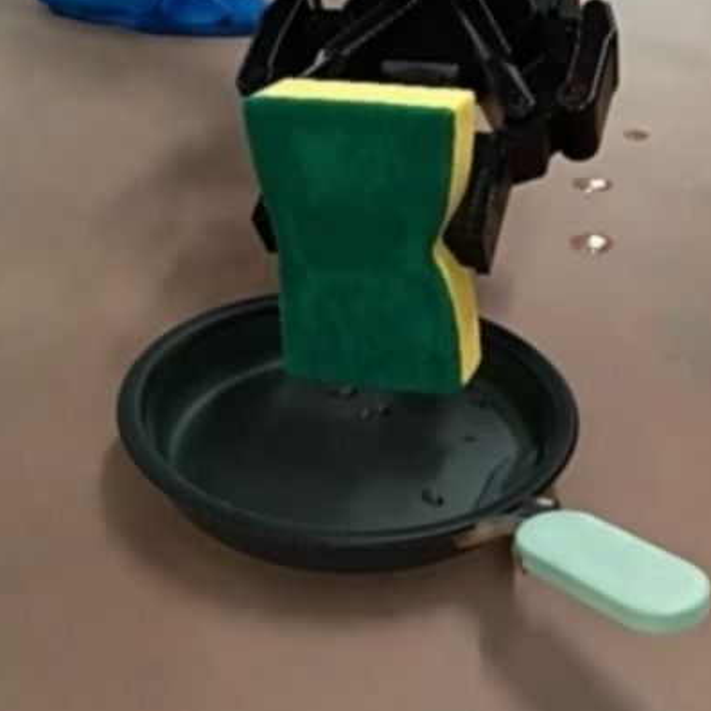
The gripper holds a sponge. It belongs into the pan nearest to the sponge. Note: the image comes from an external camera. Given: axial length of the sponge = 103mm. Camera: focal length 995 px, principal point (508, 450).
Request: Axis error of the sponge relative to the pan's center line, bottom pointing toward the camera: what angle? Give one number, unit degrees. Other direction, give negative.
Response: 3
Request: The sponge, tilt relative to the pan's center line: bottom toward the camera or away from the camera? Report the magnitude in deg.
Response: toward, 3°
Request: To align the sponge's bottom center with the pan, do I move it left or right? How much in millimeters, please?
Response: left, 5 mm
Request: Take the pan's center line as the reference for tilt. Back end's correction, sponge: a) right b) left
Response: a
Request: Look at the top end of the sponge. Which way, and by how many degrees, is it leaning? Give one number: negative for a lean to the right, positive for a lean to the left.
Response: +6°
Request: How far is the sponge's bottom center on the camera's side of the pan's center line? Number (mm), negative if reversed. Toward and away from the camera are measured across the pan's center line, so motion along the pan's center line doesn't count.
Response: -10
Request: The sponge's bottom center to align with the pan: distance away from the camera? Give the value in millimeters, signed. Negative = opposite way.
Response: -10
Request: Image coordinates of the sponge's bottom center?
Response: (373, 372)
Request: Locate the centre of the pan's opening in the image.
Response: (357, 392)
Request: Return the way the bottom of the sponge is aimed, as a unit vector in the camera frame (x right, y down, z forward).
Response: [0.00, 0.83, 0.56]
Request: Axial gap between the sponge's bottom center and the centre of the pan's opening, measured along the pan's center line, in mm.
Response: 3 mm
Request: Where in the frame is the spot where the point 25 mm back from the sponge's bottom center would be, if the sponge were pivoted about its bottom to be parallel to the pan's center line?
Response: (375, 313)
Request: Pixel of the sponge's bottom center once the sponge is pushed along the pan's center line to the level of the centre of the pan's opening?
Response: (372, 379)
